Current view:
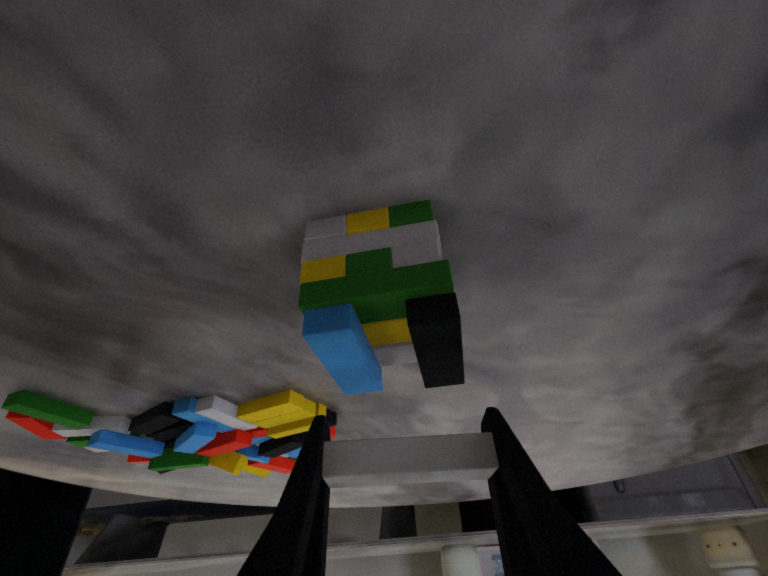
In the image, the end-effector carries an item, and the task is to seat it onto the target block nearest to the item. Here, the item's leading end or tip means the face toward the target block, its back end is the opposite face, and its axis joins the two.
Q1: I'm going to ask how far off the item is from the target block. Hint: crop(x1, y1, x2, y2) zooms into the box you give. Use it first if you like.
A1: crop(280, 280, 510, 510)
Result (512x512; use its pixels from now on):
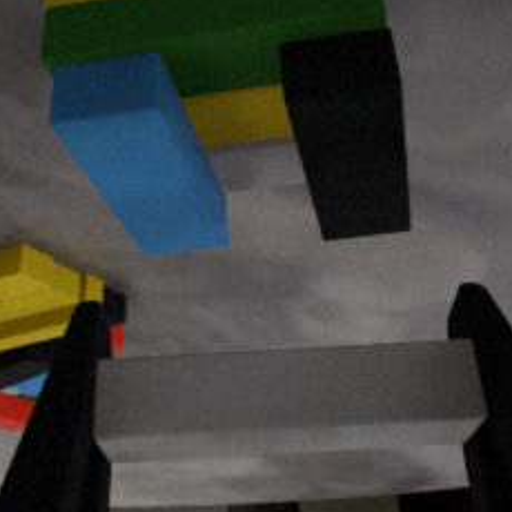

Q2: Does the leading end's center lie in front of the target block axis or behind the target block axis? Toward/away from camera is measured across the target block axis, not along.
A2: behind

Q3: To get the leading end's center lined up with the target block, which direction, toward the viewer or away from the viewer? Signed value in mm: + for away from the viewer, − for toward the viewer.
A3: -4.4

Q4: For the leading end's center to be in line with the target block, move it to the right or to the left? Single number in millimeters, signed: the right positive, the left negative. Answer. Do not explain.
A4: -3.2

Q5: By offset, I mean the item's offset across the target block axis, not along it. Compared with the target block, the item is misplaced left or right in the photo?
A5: Right
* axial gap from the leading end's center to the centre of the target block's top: 38.2 mm
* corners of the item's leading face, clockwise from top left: [95, 358], [472, 337], [451, 370], [111, 389]
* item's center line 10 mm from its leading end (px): [289, 440]
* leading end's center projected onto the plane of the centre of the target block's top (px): [264, 130]
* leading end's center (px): [283, 364]
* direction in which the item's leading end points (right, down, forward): [-0.05, -0.80, 0.60]
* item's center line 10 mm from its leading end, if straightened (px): [289, 440]

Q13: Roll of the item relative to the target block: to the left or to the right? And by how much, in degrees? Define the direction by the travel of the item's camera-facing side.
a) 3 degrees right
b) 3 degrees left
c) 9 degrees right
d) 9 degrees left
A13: c

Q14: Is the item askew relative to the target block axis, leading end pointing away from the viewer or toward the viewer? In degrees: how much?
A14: 0 degrees
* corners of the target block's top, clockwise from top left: [180, 100], [290, 84], [303, 135], [203, 149]
